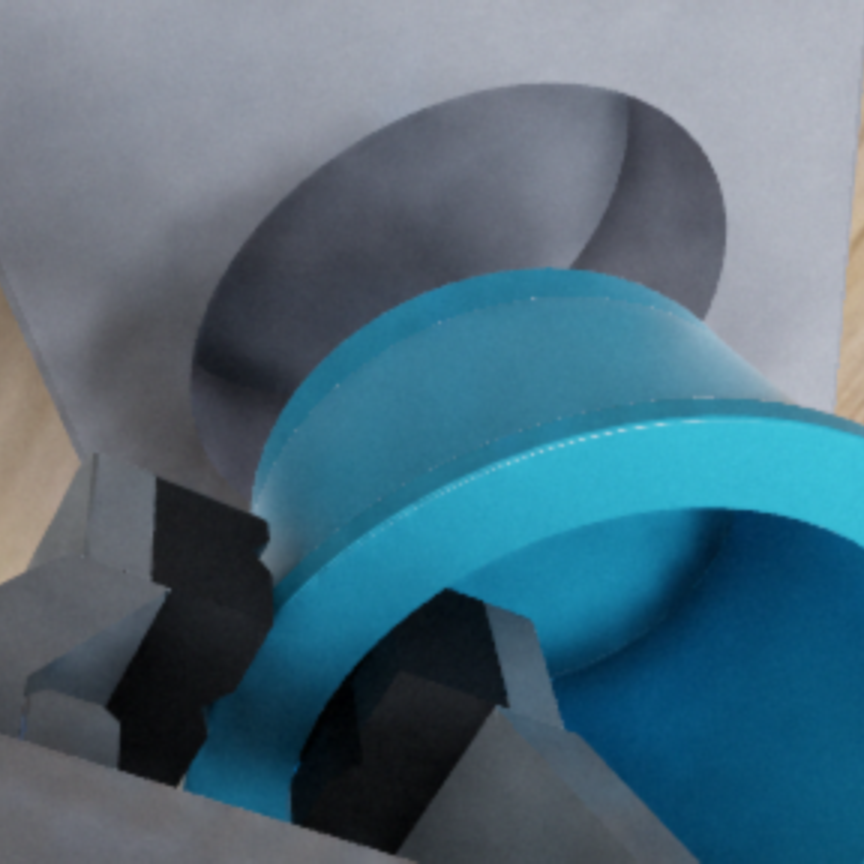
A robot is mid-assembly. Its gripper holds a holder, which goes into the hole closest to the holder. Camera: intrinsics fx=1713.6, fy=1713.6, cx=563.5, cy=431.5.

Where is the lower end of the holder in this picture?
x=511, y=495

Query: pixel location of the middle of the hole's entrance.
x=472, y=329

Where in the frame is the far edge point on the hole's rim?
x=557, y=475

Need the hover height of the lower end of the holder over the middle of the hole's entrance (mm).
21.8

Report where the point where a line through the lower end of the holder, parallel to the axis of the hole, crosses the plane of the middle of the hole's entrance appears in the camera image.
x=432, y=360

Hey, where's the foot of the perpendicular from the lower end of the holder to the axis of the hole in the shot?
x=555, y=462

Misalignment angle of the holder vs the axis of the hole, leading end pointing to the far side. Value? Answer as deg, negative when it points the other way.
15.5

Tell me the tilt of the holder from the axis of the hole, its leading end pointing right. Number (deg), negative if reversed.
5.0

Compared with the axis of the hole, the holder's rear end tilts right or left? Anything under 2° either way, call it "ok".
left

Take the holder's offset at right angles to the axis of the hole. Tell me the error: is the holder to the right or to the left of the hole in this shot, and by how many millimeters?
To the left, 5.7 millimeters

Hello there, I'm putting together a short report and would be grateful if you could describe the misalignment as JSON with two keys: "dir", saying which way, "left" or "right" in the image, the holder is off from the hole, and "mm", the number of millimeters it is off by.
{"dir": "left", "mm": 5.7}

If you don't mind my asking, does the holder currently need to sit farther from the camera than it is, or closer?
closer

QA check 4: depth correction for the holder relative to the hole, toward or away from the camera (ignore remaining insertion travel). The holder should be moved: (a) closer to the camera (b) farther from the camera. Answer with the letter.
a
